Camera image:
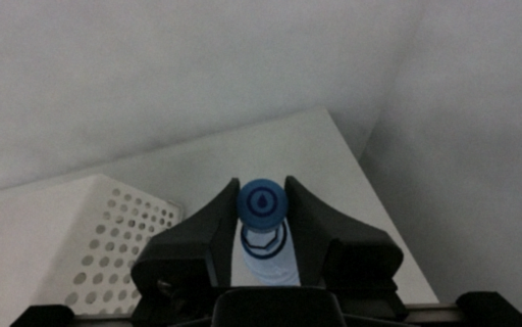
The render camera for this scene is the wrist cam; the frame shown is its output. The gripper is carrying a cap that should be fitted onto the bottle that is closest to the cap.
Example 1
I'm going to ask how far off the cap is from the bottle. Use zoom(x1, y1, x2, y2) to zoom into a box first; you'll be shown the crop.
zoom(200, 150, 310, 260)
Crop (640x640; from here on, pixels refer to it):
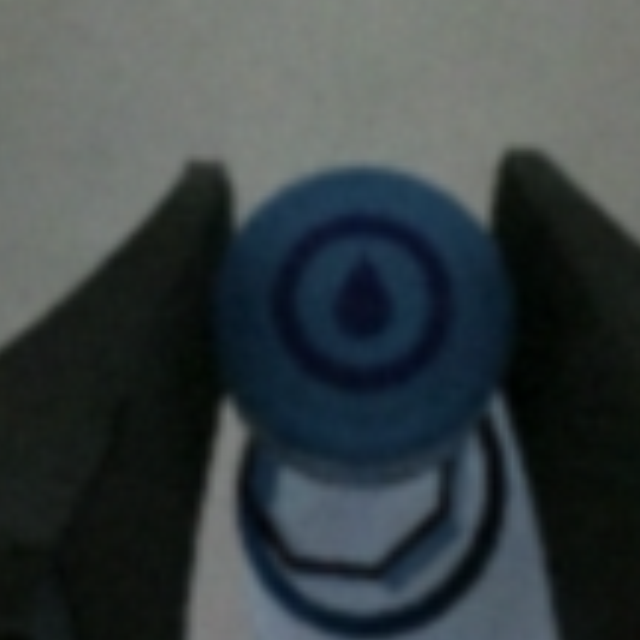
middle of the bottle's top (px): (345, 454)
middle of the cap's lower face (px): (361, 338)
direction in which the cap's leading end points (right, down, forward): [-0.01, 0.52, 0.85]
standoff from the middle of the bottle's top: 0.004 m
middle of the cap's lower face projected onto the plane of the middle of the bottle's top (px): (369, 352)
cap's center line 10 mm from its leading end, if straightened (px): (340, 304)
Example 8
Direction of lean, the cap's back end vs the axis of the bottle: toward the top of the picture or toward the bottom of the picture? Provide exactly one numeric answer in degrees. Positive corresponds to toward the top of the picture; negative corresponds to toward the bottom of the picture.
-4
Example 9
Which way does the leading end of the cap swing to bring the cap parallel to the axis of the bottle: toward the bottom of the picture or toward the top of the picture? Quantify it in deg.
down, 4°
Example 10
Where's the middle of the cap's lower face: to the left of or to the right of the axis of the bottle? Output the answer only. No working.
right
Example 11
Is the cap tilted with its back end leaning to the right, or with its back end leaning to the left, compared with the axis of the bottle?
right
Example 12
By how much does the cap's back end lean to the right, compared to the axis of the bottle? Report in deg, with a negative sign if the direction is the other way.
13
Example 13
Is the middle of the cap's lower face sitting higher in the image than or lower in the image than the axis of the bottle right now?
higher
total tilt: 13°
